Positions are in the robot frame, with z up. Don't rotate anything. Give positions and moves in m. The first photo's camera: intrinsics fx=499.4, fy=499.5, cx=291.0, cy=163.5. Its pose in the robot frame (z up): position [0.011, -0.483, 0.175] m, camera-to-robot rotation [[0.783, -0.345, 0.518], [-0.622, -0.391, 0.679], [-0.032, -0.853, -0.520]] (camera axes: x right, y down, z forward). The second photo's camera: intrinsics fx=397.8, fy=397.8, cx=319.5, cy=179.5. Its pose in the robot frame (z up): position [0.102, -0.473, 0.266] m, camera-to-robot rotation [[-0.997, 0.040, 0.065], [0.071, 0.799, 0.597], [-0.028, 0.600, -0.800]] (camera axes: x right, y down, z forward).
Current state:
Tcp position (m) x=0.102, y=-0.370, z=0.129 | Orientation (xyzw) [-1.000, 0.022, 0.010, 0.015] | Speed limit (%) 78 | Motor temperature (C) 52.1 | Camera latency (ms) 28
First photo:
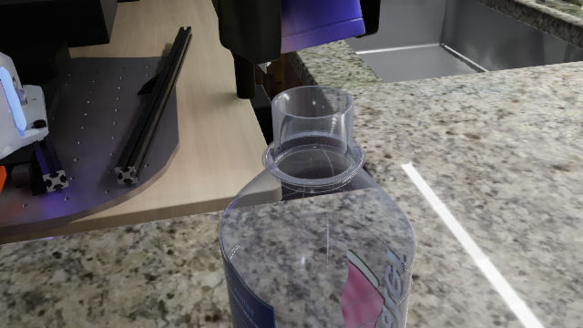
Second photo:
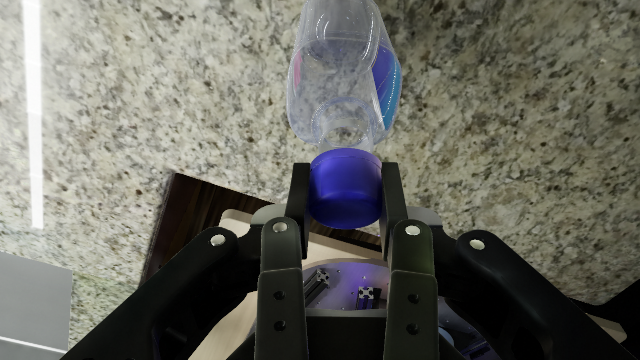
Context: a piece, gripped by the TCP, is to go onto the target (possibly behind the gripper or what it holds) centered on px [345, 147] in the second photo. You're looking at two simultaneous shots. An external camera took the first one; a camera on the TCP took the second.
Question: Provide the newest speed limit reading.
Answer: 78%
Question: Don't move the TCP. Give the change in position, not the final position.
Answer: x=0.000, y=0.000, z=0.000
